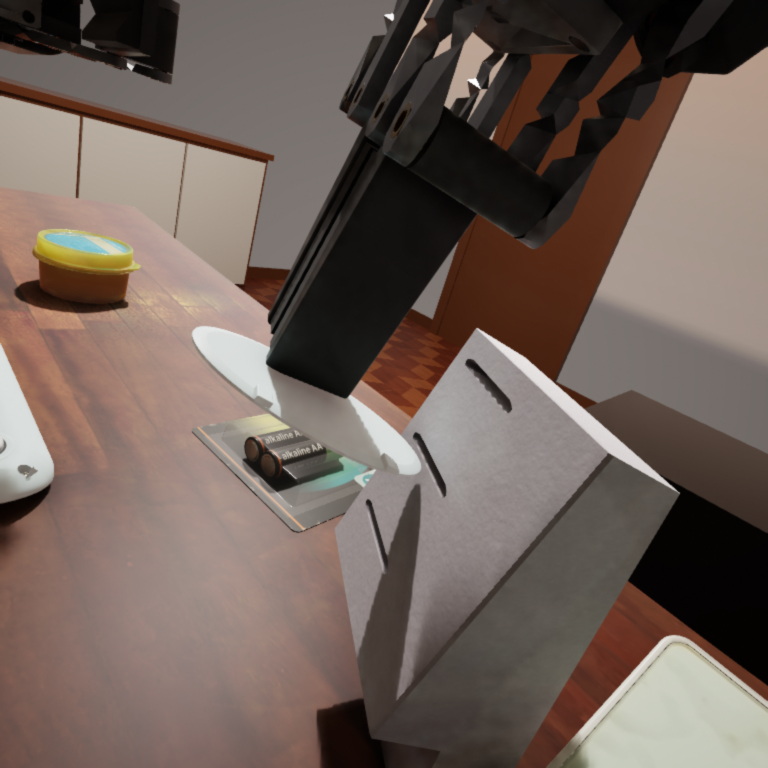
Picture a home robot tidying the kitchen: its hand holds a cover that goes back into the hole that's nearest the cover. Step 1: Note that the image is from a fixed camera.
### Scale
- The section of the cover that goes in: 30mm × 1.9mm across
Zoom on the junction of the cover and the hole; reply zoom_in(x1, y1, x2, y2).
zoom_in(140, 230, 510, 600)
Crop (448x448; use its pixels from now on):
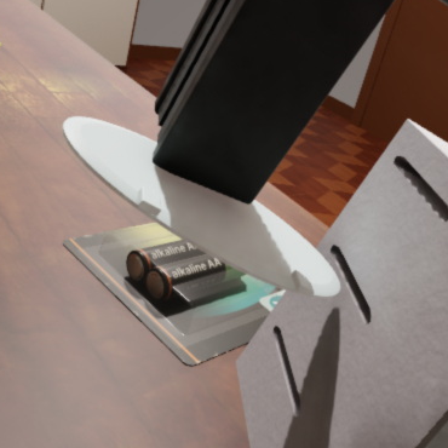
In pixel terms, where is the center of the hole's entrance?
(349, 280)
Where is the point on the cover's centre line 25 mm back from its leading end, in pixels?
(251, 230)
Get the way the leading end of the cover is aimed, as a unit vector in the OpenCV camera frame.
[0.76, 0.48, 0.44]
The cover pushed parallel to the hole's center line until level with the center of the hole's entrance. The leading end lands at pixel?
(343, 281)
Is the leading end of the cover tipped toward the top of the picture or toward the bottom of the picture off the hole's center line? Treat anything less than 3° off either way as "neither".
down
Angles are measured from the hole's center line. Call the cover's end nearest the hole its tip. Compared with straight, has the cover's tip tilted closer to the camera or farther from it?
Farther from the camera.
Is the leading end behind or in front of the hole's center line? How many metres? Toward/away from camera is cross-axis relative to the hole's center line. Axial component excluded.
0.0022 m behind
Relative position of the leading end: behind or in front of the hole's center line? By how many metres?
0.0022 m behind
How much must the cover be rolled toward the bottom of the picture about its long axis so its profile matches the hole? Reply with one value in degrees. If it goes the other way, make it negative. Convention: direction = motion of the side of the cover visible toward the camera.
-1
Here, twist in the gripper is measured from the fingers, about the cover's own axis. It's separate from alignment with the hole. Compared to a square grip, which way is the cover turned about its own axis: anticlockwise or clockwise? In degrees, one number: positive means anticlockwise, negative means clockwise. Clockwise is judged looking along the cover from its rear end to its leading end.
6
